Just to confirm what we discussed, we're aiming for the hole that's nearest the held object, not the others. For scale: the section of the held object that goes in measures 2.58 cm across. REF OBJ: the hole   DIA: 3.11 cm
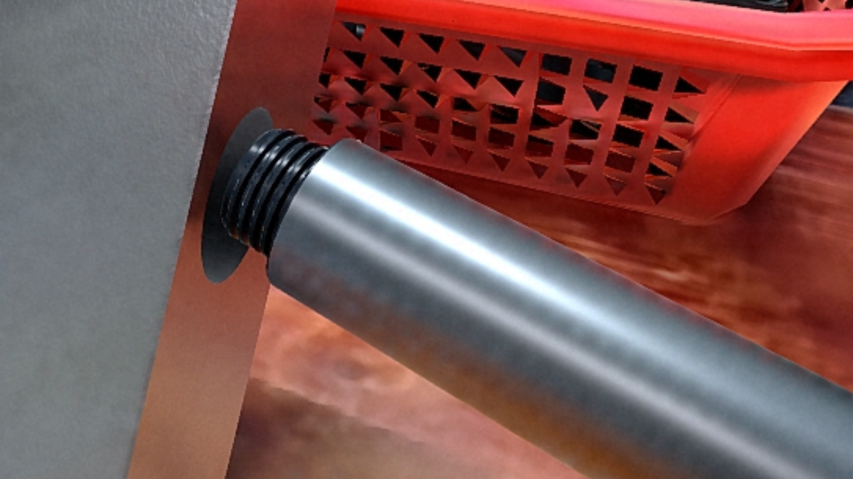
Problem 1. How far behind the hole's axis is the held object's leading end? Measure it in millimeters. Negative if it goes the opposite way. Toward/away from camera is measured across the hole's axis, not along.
-11.2
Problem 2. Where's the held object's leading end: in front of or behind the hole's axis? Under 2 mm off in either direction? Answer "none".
in front
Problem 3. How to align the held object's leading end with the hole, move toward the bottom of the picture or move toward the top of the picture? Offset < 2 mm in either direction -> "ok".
down
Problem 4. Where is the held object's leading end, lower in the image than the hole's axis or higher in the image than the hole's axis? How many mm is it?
higher, 3.4 mm
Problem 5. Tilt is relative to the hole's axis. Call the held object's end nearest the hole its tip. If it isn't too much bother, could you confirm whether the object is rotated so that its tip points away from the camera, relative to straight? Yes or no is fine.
Yes
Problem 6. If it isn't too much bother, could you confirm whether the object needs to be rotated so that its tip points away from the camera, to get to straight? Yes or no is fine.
No
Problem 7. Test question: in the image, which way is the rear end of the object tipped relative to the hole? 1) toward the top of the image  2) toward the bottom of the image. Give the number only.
2
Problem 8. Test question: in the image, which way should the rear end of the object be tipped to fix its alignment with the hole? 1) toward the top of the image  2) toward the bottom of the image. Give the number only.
1
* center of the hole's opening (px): (240, 195)
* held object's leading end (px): (252, 177)
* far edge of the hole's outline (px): (266, 202)
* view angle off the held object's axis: 70 degrees
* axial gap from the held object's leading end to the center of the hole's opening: 4.7 mm
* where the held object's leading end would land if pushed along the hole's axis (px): (224, 170)
